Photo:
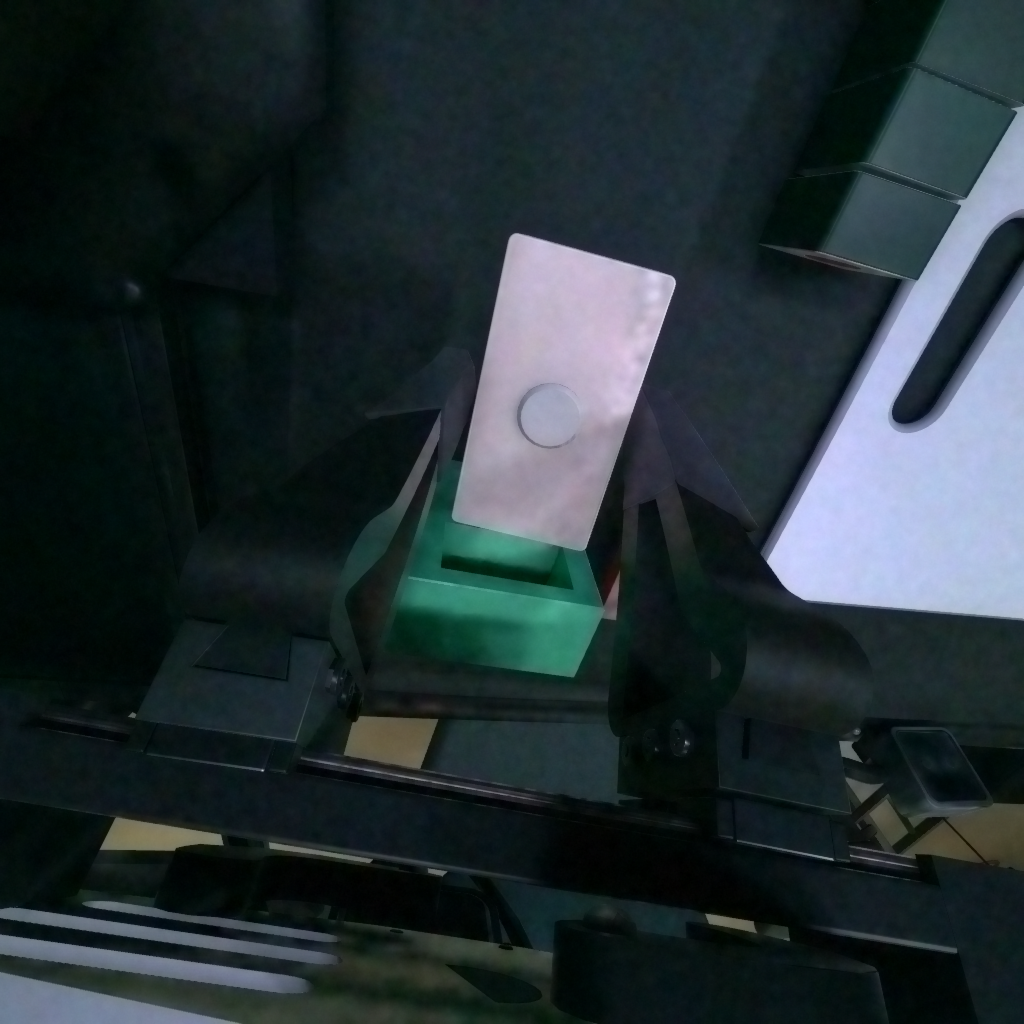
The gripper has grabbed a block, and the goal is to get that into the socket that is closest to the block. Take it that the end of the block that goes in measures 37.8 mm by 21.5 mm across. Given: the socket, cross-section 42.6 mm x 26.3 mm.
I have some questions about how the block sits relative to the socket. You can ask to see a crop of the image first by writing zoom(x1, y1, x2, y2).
zoom(220, 160, 800, 740)
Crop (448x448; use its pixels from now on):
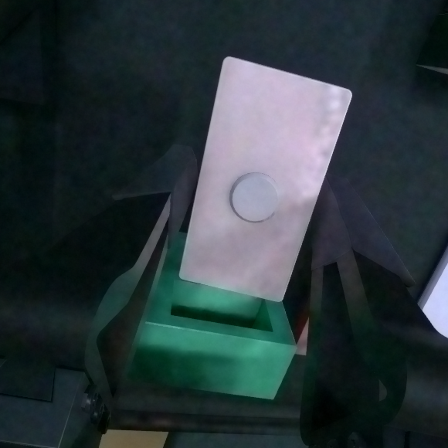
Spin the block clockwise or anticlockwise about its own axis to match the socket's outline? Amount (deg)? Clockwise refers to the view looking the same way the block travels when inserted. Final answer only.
anticlockwise, 11 degrees
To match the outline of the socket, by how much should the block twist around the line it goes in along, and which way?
Anticlockwise, 11°.
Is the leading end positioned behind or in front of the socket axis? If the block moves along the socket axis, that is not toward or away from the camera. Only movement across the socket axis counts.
in front
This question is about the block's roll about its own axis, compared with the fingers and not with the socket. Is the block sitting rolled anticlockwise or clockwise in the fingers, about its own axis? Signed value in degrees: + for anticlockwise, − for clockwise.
-5
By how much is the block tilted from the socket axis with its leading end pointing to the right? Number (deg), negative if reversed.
1
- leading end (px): (231, 277)
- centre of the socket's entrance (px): (221, 304)
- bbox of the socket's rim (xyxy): [170, 279, 273, 332]
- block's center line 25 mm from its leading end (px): (248, 217)
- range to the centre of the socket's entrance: 16.6 cm
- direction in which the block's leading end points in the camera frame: [-0.23, 0.84, 0.48]
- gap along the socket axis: 20.3 mm
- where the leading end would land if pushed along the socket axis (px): (218, 319)
